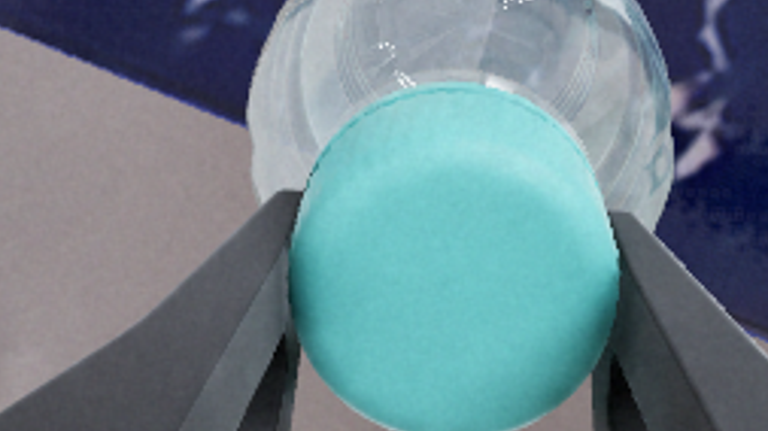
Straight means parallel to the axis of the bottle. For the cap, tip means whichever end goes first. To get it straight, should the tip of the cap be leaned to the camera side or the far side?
Lean it 6° to the far side.

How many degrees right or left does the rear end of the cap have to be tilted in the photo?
2° left.

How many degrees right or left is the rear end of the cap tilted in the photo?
2° right.
